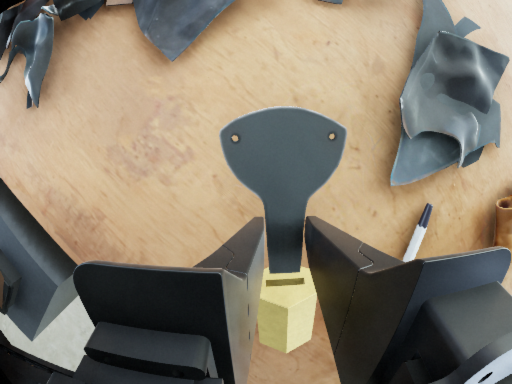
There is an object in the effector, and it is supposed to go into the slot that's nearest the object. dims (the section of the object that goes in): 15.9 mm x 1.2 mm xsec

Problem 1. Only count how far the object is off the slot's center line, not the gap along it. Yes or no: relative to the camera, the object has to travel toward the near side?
No
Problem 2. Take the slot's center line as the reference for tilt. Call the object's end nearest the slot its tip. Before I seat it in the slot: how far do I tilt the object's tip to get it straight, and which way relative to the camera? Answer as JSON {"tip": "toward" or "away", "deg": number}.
{"tip": "away", "deg": 5}
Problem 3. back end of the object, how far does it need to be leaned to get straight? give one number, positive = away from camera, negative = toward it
-5°
